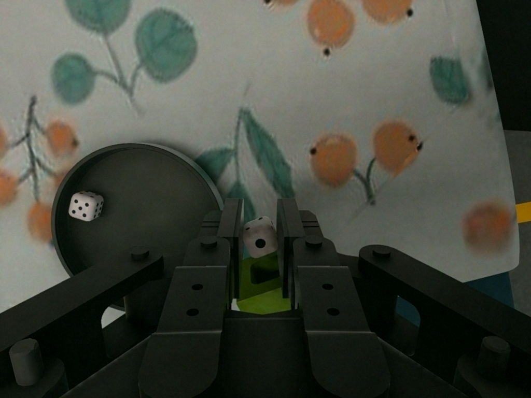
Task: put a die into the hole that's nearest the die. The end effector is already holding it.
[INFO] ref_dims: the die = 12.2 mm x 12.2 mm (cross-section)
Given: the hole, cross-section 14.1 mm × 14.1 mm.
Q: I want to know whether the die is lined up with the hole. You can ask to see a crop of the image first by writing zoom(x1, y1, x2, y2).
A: zoom(210, 200, 310, 300)
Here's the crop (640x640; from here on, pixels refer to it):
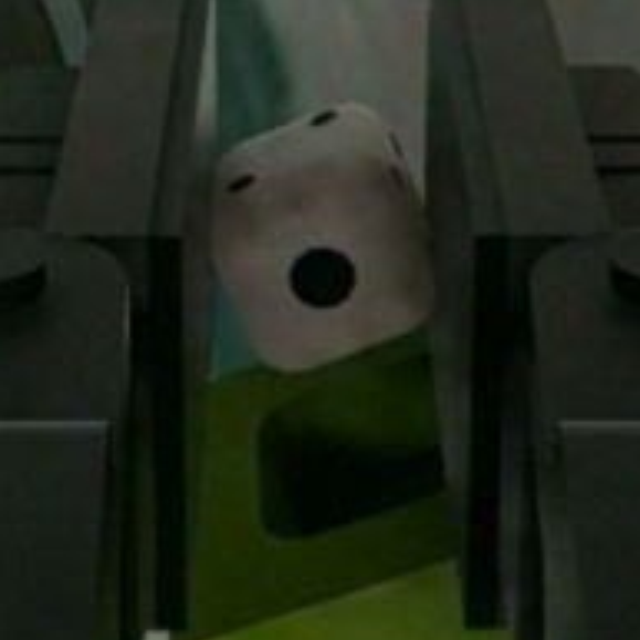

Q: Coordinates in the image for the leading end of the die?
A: (360, 319)

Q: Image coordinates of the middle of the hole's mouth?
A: (364, 442)

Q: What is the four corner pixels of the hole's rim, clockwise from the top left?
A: (255, 409), (460, 339), (483, 477), (262, 552)

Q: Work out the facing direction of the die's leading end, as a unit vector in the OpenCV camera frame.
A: [0.39, 0.87, 0.30]

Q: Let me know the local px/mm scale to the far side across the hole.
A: 9.7

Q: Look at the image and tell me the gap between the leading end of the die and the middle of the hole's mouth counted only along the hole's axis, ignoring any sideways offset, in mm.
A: 6

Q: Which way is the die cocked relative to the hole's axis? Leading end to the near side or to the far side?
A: Near side

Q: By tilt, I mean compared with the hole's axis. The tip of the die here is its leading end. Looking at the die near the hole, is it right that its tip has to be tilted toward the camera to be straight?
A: No

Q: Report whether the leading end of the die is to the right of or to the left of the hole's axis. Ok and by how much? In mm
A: 3 mm right

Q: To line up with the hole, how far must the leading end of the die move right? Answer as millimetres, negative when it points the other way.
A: -3

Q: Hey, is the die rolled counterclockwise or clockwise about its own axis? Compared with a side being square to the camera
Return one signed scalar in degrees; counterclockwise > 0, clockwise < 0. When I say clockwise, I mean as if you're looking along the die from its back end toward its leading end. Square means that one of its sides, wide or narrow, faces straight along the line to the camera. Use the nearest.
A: -9

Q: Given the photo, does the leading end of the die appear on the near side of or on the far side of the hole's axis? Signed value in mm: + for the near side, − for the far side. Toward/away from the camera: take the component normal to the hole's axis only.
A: -3

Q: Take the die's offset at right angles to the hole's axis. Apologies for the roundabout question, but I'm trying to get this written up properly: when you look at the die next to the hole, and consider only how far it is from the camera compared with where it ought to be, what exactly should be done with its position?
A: Move it closer to the camera
